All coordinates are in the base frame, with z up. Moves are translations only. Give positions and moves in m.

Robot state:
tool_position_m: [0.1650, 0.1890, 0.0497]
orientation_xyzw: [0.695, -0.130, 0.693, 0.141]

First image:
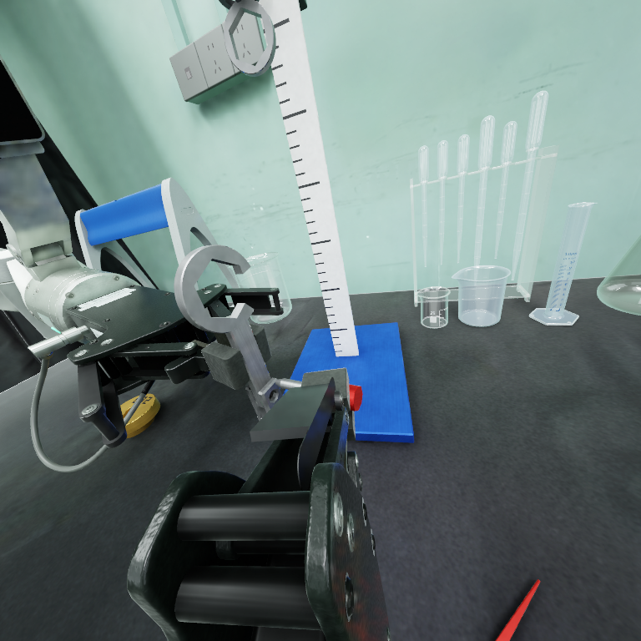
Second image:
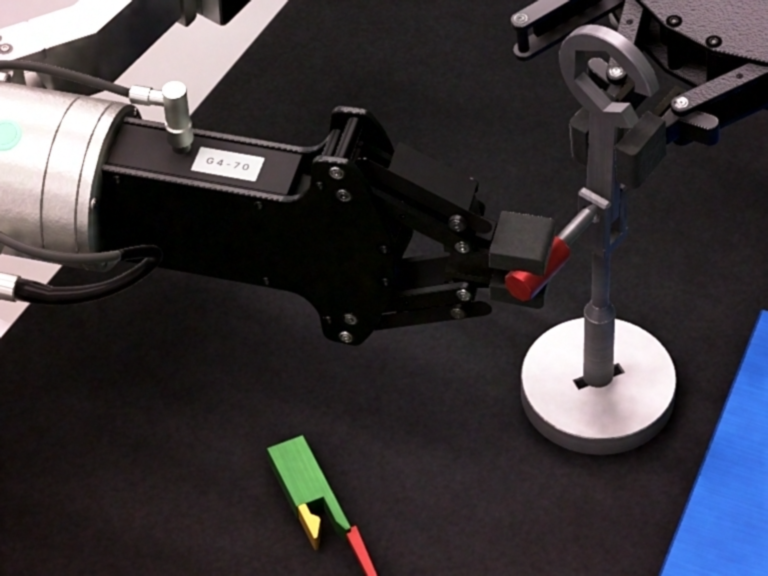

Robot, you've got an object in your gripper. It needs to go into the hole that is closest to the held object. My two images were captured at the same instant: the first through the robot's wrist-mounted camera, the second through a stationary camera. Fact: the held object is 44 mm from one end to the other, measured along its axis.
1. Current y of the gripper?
0.1890
